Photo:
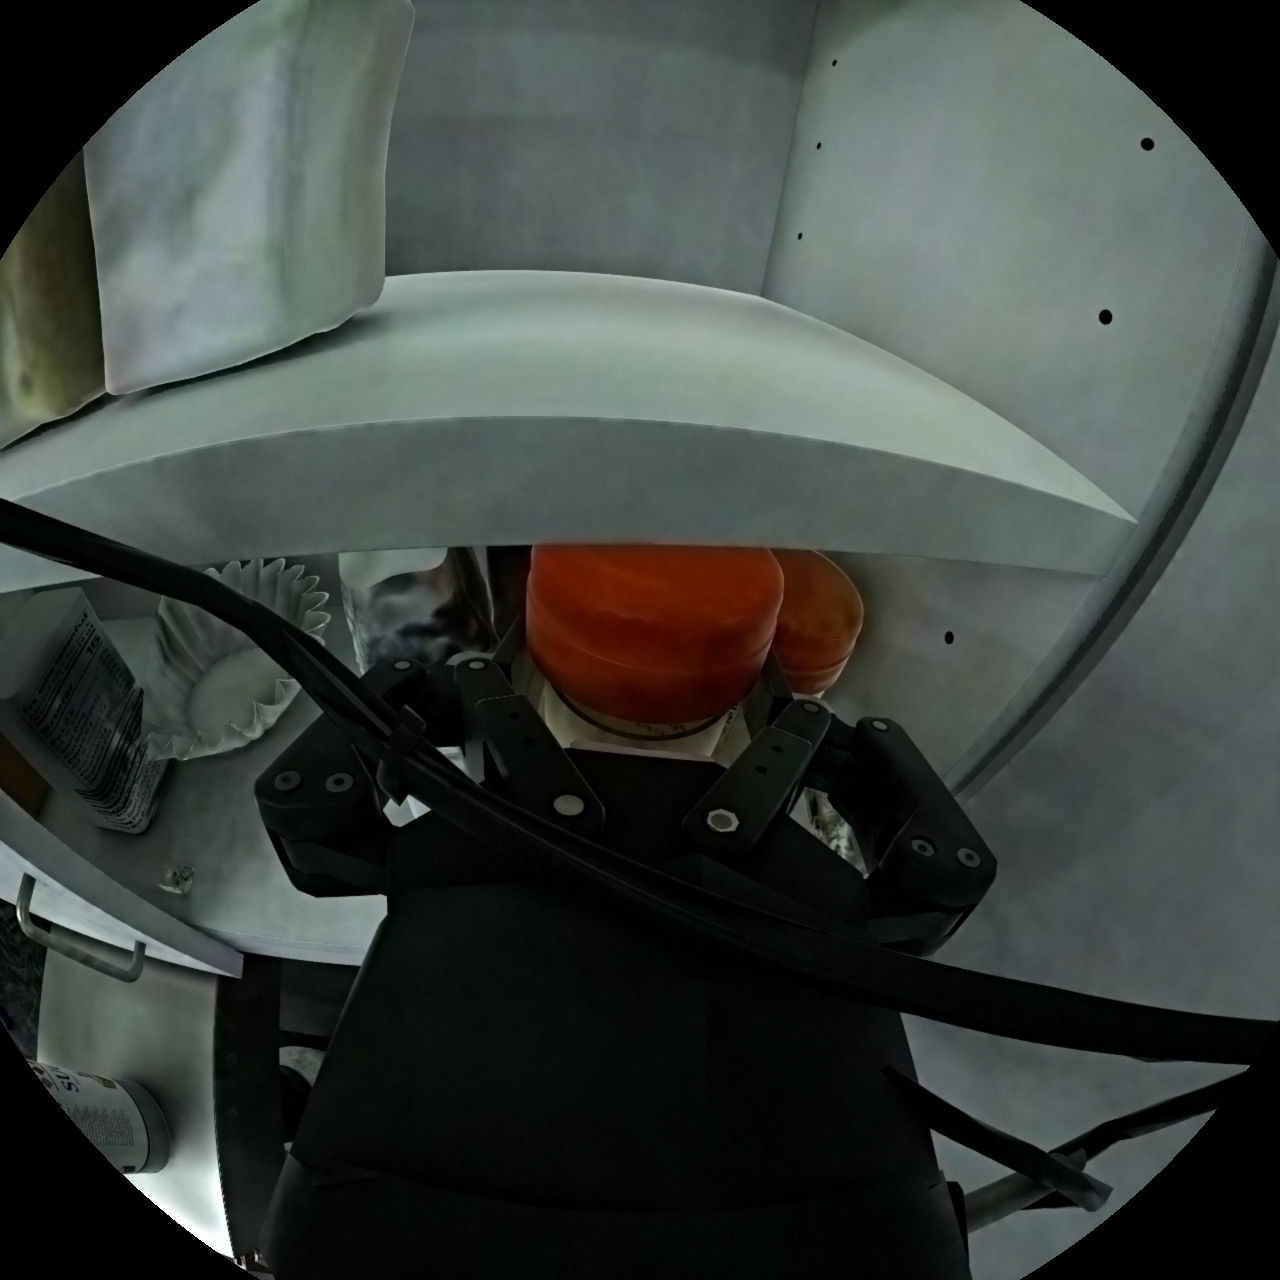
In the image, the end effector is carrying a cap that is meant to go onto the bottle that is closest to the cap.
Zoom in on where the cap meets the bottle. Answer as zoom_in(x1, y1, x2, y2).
zoom_in(400, 460, 830, 890)
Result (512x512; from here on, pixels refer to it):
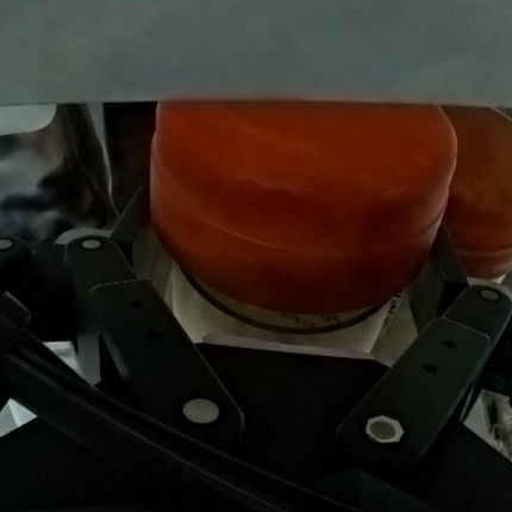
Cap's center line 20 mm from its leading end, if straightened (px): (303, 150)
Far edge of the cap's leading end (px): (305, 140)
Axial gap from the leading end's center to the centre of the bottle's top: 16.3 mm
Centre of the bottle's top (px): (289, 235)
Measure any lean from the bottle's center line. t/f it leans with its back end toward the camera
false
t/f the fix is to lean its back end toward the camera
true
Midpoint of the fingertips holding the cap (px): (289, 224)
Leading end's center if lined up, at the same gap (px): (297, 193)
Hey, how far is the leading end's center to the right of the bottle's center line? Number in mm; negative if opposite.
-0.5
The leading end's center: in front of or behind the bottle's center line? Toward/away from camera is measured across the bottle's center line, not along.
In front
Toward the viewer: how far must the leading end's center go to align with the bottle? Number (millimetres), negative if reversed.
-6.8
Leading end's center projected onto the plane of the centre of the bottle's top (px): (284, 251)
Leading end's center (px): (292, 210)
